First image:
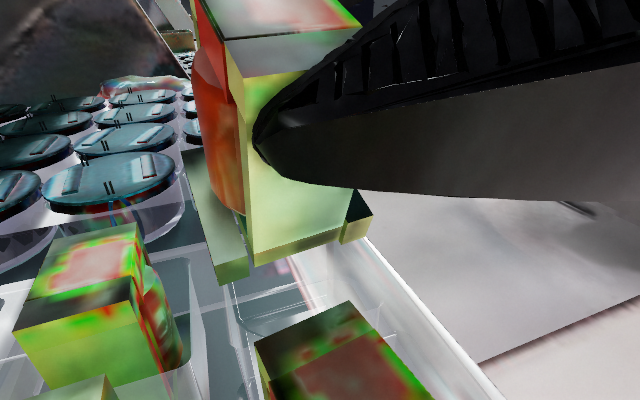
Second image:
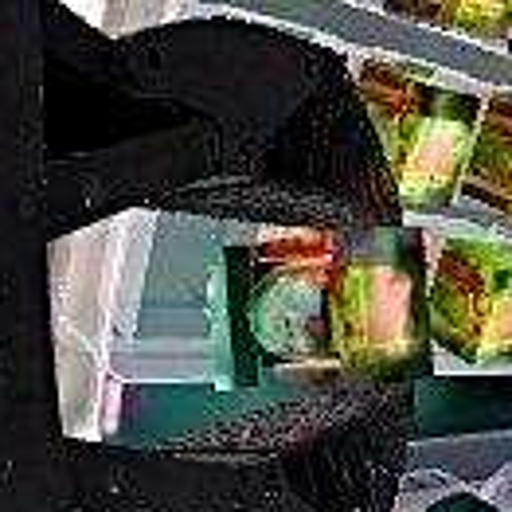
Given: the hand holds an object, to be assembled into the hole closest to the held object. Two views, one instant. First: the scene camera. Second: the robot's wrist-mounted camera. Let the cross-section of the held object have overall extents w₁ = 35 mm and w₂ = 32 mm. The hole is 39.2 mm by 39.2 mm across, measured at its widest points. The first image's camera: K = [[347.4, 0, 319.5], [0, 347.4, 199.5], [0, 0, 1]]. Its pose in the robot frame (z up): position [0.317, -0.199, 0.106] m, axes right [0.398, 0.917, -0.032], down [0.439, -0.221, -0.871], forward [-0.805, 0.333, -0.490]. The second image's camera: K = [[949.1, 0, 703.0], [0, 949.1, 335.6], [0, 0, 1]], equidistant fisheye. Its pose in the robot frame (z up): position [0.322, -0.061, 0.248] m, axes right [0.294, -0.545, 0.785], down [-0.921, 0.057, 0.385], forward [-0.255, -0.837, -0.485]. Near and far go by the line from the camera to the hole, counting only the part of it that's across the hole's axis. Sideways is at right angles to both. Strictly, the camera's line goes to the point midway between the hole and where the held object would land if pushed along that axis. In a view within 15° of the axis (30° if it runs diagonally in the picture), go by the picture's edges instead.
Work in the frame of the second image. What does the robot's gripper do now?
Swing the object's rear end 20° down in the image and 13° farther from the camera, pivoting on its leading end. Turn it 6° clockwise, as seen from its rear end. Shift the object 2.2 mm down in the image and 3.2 mm closer to the camera. Then guide it straight in.
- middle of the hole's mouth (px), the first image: (292, 273)
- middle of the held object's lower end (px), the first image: (273, 217)
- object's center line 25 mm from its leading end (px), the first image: (274, 146)
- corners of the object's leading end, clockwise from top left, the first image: (200, 196), (308, 169), (348, 240), (227, 281)
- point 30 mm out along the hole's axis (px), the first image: (284, 181)
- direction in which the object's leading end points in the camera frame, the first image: [-0.12, 0.62, 0.78]
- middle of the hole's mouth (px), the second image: (212, 284)
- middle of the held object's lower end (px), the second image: (262, 313)
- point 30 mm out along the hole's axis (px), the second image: (267, 329)
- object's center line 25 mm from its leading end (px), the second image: (318, 309)
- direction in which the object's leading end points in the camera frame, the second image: [-0.84, 0.02, 0.53]
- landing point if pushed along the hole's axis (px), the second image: (225, 284)
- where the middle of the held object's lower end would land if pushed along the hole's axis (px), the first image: (280, 278)
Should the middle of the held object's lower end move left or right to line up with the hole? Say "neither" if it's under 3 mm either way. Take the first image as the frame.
right
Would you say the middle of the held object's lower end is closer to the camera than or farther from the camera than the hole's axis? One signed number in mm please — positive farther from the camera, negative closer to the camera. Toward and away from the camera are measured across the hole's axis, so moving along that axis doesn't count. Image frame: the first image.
-1.1
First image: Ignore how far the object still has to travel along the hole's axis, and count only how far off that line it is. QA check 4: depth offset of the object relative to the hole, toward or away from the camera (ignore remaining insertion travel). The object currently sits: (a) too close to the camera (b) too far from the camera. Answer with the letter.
a
